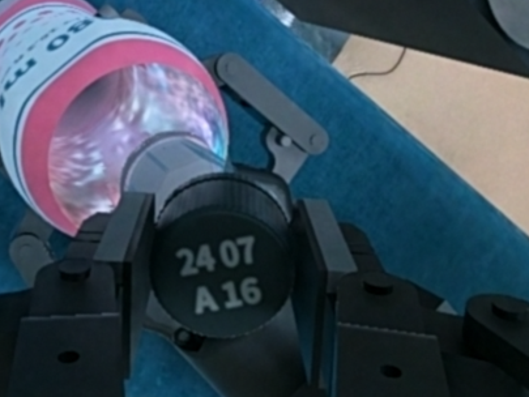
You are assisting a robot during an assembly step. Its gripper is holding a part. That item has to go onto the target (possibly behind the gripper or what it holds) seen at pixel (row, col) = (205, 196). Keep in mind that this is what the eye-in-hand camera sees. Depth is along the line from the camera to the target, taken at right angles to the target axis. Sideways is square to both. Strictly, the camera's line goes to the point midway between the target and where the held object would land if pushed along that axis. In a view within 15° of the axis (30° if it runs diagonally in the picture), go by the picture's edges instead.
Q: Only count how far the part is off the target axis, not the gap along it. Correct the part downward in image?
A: No

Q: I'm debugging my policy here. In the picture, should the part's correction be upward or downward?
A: Upward

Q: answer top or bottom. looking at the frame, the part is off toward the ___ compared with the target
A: bottom

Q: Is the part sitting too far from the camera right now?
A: Yes

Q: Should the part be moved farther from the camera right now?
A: No

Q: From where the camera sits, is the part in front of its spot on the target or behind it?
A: behind

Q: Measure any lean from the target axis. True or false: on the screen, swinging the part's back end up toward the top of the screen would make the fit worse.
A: False

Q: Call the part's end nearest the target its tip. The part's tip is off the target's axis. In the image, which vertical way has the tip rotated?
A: Up

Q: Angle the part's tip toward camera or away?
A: toward

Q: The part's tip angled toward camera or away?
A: away

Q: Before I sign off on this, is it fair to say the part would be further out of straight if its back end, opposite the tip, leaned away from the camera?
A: No
